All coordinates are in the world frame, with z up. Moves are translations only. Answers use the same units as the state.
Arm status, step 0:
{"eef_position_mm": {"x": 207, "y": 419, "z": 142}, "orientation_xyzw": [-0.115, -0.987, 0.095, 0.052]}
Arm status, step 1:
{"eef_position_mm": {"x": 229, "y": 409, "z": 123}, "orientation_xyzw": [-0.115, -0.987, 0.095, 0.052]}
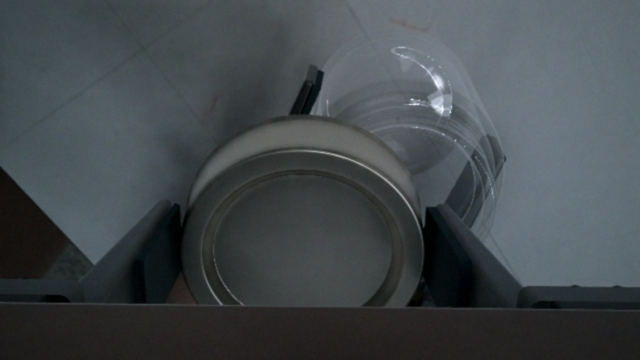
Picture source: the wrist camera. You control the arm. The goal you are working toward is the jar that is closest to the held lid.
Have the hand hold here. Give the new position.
{"x": 229, "y": 409, "z": 123}
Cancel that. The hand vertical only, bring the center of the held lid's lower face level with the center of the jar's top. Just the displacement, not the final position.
{"x": 0, "y": 0, "z": -13}
